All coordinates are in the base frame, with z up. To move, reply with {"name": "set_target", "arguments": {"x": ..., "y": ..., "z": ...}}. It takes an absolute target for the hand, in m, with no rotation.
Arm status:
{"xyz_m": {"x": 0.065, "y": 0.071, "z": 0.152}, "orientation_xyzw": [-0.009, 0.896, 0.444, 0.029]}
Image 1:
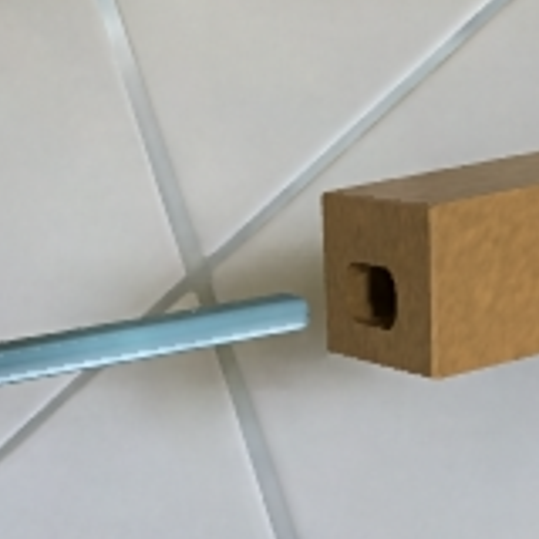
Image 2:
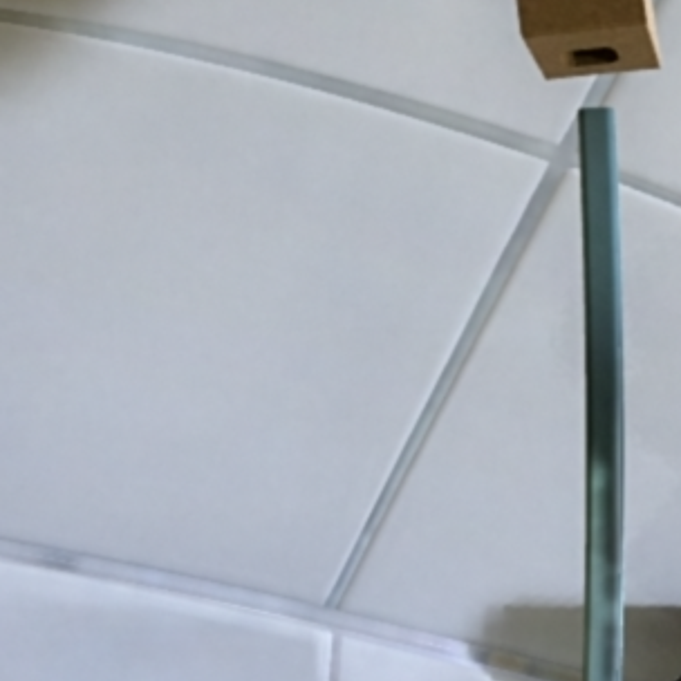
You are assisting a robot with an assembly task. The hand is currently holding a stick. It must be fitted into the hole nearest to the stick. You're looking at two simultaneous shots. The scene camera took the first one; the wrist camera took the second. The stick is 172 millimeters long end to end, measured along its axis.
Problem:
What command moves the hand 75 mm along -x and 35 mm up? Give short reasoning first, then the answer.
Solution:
Now at {"x": 0.065, "y": 0.071, "z": 0.152}
Move by {"x": -0.075, "y": 0.000, "z": 0.035}
x: 0.065 - 0.075 = -0.010
y: 0.071 + 0.000 = 0.071
z: 0.152 + 0.035 = 0.187
=> {"name": "set_target", "arguments": {"x": -0.010, "y": 0.071, "z": 0.187}}
